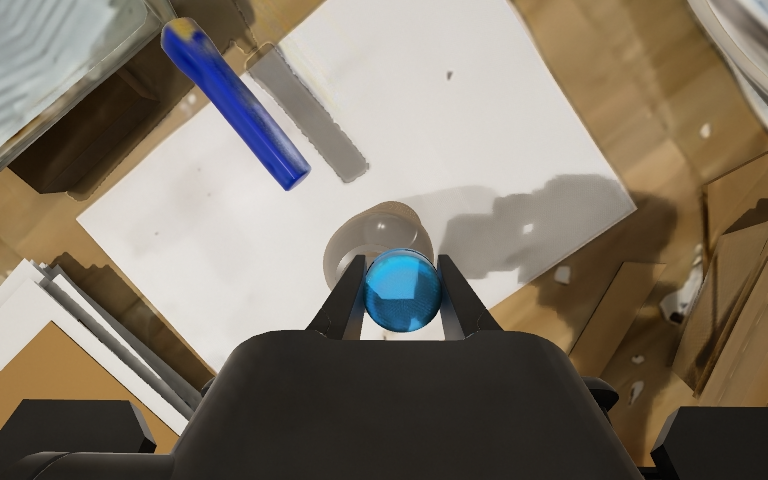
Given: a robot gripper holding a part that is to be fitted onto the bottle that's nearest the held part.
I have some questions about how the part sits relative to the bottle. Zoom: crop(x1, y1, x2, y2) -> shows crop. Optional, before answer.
crop(270, 180, 510, 420)
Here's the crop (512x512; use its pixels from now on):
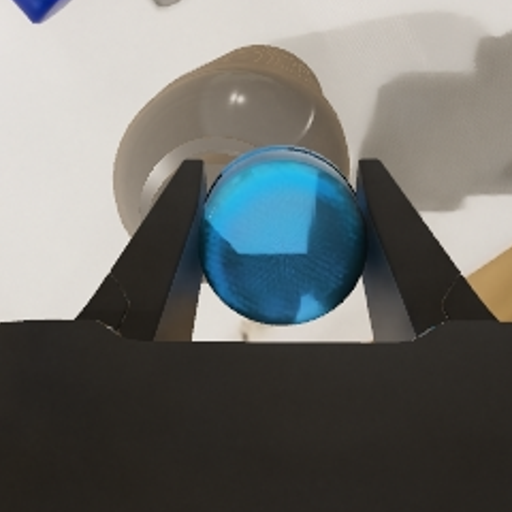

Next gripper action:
Swing the part's tail end 4° farther from the camera, pivoting on its leading end. Move the part 14 mm left and 3 mm farther from the camera. Then guide it straight on.

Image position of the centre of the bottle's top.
(210, 224)

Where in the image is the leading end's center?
(281, 224)

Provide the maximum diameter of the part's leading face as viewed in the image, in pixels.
160

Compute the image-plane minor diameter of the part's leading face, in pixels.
155

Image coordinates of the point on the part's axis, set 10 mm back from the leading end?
(282, 237)

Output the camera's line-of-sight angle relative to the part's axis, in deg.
14

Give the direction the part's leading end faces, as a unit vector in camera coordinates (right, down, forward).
[0.02, -0.13, 0.99]

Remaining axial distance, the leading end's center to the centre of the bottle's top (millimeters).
4 mm

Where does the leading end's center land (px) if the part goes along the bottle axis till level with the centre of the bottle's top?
(280, 217)
